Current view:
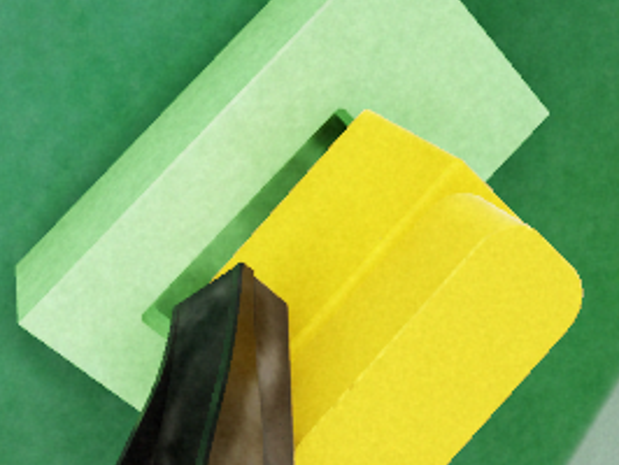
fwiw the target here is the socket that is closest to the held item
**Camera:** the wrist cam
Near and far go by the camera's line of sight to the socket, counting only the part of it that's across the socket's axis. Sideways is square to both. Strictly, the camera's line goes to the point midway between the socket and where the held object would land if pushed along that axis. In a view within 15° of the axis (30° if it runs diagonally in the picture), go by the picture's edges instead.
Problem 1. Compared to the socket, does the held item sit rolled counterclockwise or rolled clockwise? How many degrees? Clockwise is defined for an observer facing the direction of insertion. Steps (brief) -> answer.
Across its leading end, its midline runs from [227, 351] to [408, 148]
Matched to the socket, that would run from [223, 348] to [412, 151]
So it's rolled about 2° counterclockwise
So: Counterclockwise, 2°
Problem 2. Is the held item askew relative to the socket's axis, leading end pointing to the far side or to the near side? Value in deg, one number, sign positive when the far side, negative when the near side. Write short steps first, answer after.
Leading end at [317, 250]
50 mm back along its center line: [427, 368]
If it were straight, that would be at [429, 365]
The difference has a component of 0.7 px to the far side
At about 4.55 px/mm, that's 0.7 / 4.55 = 0.2 mm
Its back end leans asin(0.2 / 50) = 0° that way
So: 0
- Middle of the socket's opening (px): [289, 256]
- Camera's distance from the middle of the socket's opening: 18.9 cm
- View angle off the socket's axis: 32°
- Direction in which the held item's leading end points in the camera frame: [-0.27, -0.25, 0.93]
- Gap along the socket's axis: 6.7 mm
